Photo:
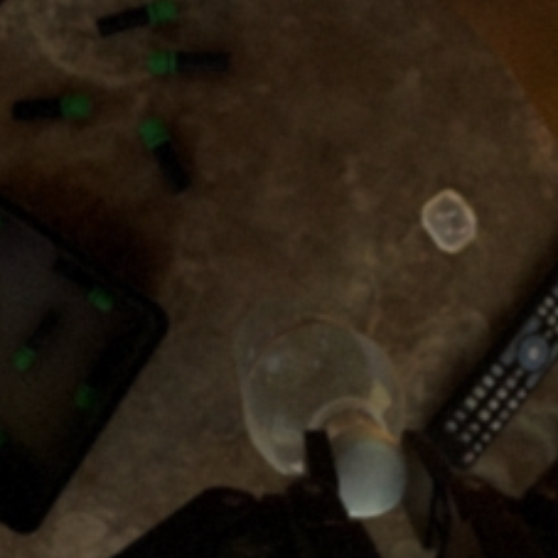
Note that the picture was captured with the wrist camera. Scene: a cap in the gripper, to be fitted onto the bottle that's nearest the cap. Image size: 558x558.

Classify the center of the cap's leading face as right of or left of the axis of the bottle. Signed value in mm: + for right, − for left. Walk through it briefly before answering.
Leading end at (361, 466), bottle at (357, 452)
Gap along the axis ≈ 2.9 mm
Pushed straight on, it lands at (359, 462)
Its miss has a component of 2.3 px right
Scale that way ≈ 3.06 px/mm
Offset = 2.3 / 3.06 = 0.8 mm
Answer: 0.8

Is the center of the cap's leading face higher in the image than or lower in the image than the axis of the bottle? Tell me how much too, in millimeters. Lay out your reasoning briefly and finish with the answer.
Leading end at (361, 466), bottle at (357, 452)
Gap along the axis ≈ 2.9 mm
Pushed straight on, it lands at (359, 462)
Its miss has a component of 10.1 px down in the image
Scale that way ≈ 2.94 px/mm
Offset = 10.1 / 2.94 = 3.4 mm
Answer: 3.4 mm lower

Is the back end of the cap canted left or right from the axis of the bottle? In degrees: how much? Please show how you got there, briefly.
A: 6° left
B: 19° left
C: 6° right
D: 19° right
Leading end at (361, 466)
10 mm back along its center line: (366, 478)
If it were straight, that would be at (370, 479)
The difference has a component of 3.2 px left
At about 3.25 px/mm, that's 3.2 / 3.25 = 1.0 mm
Its back end leans asin(1.0 / 10) = 6° that way, so its leading end points right
Answer: A
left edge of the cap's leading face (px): (318, 467)
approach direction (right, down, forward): [-0.11, -0.25, 0.96]
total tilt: 6°
